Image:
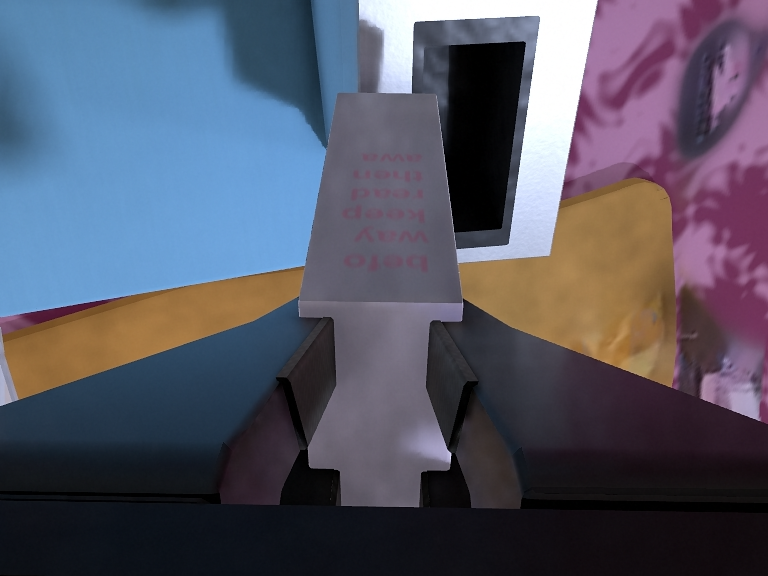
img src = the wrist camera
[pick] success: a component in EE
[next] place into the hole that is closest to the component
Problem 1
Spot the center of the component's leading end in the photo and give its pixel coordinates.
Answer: [385, 201]
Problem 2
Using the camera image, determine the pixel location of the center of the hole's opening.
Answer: [466, 146]
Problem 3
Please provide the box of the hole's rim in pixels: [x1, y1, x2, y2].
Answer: [416, 41, 526, 235]
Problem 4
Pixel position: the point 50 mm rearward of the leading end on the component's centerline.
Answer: [381, 351]
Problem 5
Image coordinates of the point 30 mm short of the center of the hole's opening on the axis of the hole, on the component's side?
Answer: [497, 224]
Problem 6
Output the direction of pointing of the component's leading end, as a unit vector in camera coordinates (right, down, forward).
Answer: [0.01, -0.56, 0.83]
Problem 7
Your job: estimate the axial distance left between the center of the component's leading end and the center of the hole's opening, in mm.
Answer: 20 mm
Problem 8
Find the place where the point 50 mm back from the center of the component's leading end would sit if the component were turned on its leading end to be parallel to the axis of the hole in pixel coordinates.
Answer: [425, 381]
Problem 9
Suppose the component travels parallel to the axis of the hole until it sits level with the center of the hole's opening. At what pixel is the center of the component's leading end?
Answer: [374, 151]
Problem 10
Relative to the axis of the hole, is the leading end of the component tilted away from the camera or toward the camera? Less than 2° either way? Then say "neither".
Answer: Away
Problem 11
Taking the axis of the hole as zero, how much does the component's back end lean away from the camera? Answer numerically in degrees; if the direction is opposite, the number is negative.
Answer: -10
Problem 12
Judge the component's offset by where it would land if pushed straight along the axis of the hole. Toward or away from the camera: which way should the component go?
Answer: Away from the camera
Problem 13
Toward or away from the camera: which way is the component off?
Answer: Toward the camera
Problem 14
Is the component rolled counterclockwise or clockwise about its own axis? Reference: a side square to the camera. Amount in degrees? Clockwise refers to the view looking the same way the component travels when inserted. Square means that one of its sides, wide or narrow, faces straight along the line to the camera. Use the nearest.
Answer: Counterclockwise, 1°
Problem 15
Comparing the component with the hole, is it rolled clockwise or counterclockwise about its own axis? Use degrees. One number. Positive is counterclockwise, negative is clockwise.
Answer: -1
